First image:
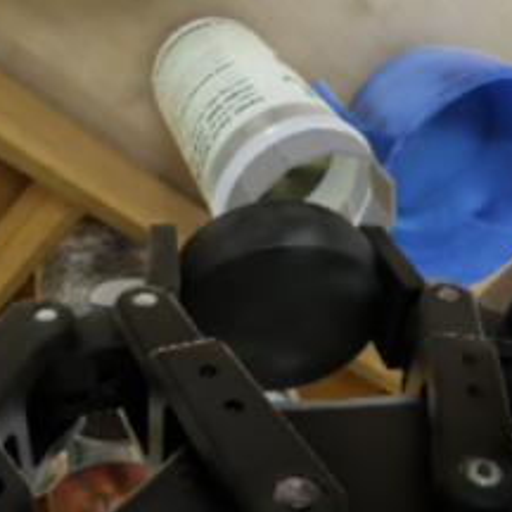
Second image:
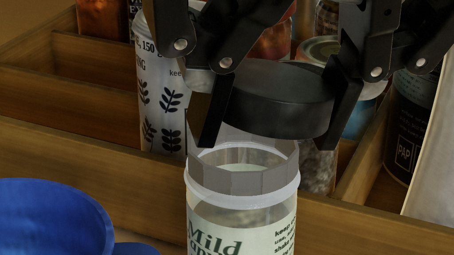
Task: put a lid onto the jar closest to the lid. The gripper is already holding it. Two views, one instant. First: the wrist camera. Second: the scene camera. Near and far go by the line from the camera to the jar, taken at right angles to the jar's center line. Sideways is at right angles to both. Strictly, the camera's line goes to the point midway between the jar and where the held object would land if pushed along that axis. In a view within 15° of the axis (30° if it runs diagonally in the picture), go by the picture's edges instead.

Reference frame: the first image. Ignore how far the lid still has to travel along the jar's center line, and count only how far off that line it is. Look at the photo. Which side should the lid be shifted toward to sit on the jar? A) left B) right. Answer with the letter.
B
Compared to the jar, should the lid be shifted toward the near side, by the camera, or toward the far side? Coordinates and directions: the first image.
Toward the near side, 1.3 mm.
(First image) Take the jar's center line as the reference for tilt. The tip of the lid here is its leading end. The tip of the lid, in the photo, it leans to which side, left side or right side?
right
